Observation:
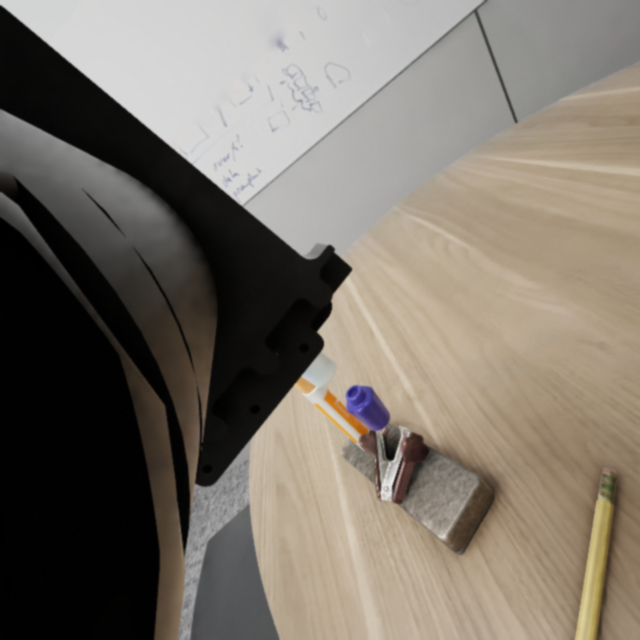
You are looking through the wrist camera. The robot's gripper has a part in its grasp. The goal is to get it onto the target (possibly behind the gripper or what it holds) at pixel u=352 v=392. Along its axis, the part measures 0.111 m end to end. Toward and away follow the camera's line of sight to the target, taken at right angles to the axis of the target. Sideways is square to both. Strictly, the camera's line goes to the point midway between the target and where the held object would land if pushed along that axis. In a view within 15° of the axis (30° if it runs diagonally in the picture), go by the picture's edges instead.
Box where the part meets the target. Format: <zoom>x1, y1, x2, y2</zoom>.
<zoom>280, 330, 380, 430</zoom>
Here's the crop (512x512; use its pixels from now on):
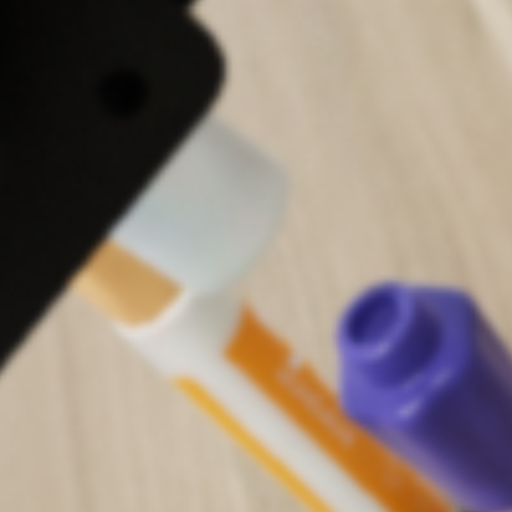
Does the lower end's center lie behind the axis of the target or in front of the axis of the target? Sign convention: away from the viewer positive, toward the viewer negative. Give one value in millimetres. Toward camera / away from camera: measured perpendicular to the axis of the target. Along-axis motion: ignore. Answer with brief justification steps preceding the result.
Lower end at (236, 225), target at (372, 318)
Gap along the axis ≈ 16.9 mm
Pushed straight on, it lands at (322, 313)
Its miss has a component of 39.3 px away from the viewer
Scale that way ≈ 5.59 px/mm
Offset = 39.3 / 5.59 = 7.0 mm
Answer: +7.0
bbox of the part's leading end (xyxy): [182, 157, 291, 296]
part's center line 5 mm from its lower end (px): (203, 203)
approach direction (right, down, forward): [0.59, 0.67, 0.45]
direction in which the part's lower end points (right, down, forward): [0.73, 0.56, 0.40]
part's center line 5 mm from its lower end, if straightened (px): (209, 198)
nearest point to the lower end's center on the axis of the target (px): (285, 228)
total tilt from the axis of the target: 10°
